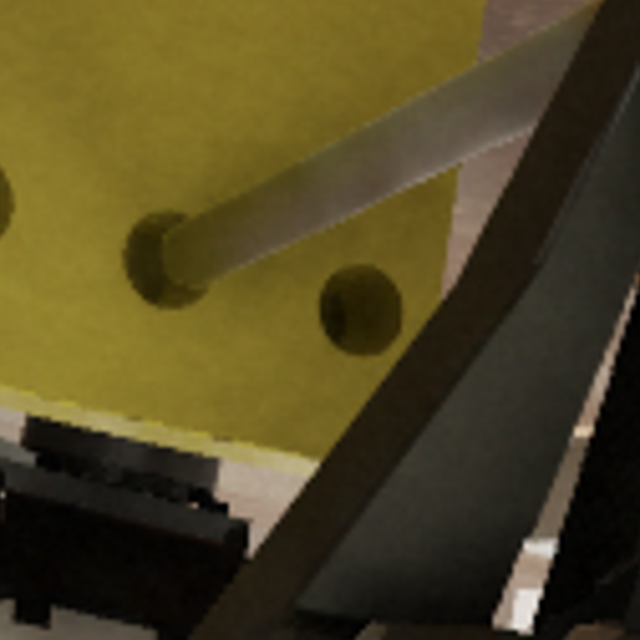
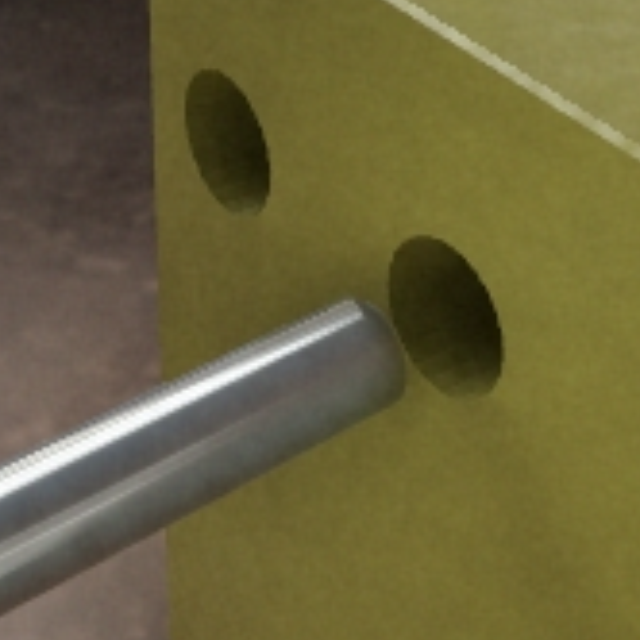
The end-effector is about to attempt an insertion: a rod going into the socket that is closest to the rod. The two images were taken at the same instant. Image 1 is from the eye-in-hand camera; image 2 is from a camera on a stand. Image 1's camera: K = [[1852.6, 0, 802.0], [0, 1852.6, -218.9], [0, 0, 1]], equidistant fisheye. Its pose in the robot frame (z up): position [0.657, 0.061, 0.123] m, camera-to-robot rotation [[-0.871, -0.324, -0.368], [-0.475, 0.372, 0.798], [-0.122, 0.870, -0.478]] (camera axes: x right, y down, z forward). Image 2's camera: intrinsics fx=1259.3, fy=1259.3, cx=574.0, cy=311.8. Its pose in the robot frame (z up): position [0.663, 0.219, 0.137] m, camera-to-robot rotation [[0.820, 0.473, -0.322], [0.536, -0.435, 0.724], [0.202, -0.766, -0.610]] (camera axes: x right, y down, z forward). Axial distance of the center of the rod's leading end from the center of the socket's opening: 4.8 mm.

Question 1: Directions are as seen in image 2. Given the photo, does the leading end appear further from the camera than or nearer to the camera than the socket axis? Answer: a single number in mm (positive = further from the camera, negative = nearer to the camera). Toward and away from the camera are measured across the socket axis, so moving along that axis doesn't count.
-0.2
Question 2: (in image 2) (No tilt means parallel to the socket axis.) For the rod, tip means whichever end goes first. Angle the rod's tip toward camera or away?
away
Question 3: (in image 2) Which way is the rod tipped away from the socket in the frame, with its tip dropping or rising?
rising
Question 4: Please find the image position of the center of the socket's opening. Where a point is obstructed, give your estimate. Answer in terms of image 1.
(170, 260)
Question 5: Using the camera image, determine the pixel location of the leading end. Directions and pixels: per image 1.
(184, 258)
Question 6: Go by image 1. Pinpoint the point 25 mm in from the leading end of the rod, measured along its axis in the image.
(304, 197)
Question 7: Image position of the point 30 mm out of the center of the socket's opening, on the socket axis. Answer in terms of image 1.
(278, 237)
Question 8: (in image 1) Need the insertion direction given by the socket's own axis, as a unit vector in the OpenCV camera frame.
[-0.65, 0.29, 0.70]
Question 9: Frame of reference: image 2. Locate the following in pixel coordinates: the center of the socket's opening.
(443, 319)
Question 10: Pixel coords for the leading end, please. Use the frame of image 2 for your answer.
(386, 342)
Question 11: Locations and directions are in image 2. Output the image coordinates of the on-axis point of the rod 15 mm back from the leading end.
(163, 456)
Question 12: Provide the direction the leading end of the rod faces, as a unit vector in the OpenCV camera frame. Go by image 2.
[0.79, -0.43, 0.45]
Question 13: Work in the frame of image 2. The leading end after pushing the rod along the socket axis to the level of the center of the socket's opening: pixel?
(444, 317)
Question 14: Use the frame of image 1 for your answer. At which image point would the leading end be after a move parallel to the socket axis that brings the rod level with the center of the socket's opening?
(169, 262)
